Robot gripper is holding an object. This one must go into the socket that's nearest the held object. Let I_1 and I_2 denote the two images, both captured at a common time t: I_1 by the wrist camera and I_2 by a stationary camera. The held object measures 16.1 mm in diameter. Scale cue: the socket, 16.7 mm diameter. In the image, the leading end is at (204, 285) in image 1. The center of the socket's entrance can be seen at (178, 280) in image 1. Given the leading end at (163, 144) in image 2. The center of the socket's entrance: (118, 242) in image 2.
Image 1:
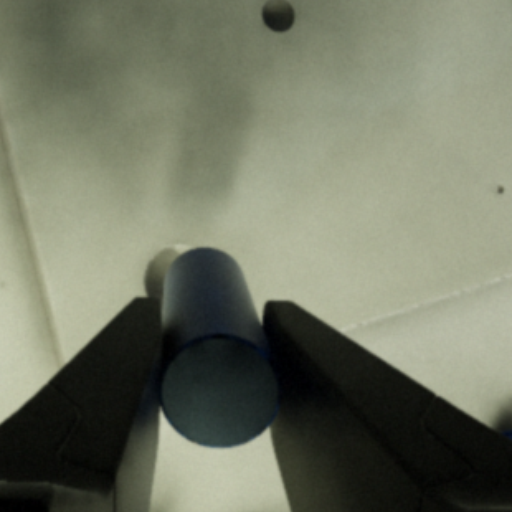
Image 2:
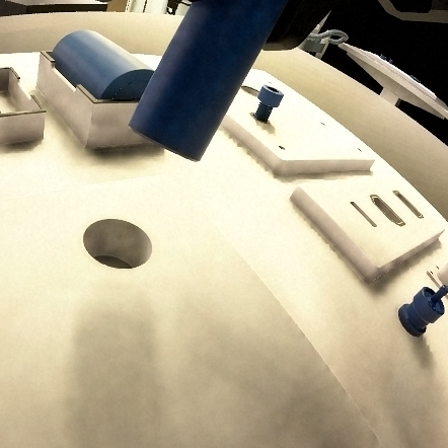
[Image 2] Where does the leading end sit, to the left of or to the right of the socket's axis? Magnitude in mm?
Right, 3.3 mm
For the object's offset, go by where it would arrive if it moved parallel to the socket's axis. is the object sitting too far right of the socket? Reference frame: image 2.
yes
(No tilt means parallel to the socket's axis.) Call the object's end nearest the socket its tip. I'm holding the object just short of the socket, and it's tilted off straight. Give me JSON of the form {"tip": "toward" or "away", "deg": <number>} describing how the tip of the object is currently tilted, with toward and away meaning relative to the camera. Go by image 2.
{"tip": "toward", "deg": 22}
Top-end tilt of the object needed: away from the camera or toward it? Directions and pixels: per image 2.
The top end needs tilting 22° toward the camera.
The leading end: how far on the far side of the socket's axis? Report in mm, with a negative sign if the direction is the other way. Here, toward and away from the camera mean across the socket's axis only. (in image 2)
+2.3
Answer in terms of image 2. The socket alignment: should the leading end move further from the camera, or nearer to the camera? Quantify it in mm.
Nearer, 2.3 mm
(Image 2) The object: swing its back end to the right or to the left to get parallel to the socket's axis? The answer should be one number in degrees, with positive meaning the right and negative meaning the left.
-10
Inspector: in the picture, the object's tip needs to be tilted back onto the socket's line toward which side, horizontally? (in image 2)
Right
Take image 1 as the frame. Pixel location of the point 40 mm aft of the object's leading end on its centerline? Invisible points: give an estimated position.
(215, 365)
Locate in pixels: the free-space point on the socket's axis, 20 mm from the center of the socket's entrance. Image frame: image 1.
(209, 281)
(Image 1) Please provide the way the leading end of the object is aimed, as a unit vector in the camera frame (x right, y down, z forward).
[0.08, -0.19, 0.98]
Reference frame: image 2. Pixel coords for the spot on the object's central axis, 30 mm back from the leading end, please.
(231, 17)
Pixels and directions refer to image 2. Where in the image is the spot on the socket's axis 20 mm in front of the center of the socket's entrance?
(137, 173)
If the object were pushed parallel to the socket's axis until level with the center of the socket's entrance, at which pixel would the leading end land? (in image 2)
(133, 239)
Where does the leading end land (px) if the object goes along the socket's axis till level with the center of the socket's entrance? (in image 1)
(162, 283)
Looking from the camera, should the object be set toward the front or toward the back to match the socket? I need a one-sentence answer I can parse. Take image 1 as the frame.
It should be set toward the back.
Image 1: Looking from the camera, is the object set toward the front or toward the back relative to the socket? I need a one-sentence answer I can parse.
It is set toward the front.
